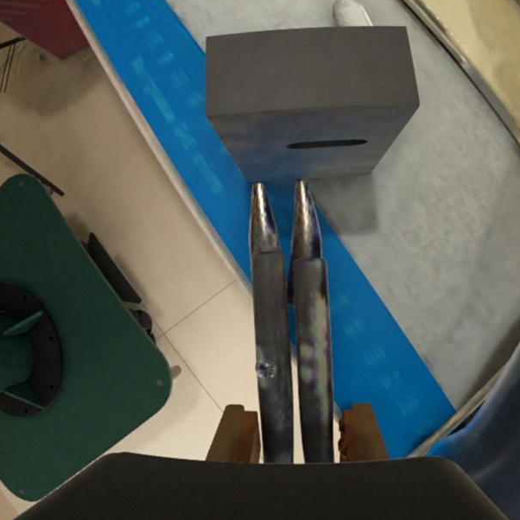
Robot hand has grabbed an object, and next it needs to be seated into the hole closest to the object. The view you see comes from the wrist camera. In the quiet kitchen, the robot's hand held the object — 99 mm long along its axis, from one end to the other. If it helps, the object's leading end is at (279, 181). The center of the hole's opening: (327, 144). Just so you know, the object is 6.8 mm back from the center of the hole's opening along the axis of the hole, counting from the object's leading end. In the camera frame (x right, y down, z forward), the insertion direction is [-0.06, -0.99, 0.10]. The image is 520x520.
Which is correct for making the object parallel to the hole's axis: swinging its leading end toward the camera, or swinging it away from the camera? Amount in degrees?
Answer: 0°
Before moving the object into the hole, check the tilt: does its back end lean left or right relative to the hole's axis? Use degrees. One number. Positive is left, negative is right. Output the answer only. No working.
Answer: 0
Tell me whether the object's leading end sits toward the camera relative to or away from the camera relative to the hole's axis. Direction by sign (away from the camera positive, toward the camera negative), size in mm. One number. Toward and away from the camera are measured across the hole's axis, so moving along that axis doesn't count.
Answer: 4
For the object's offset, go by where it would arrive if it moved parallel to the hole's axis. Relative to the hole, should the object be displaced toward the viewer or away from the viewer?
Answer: Toward the viewer
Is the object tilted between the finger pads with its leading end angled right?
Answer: no
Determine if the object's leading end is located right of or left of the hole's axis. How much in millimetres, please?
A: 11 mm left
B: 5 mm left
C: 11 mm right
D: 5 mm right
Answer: A
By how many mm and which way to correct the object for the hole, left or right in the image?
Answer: 11 mm right
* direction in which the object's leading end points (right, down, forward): [-0.06, -0.99, 0.09]
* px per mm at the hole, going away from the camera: 1.3
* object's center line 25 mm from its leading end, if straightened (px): (286, 290)
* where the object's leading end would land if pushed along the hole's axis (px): (278, 152)
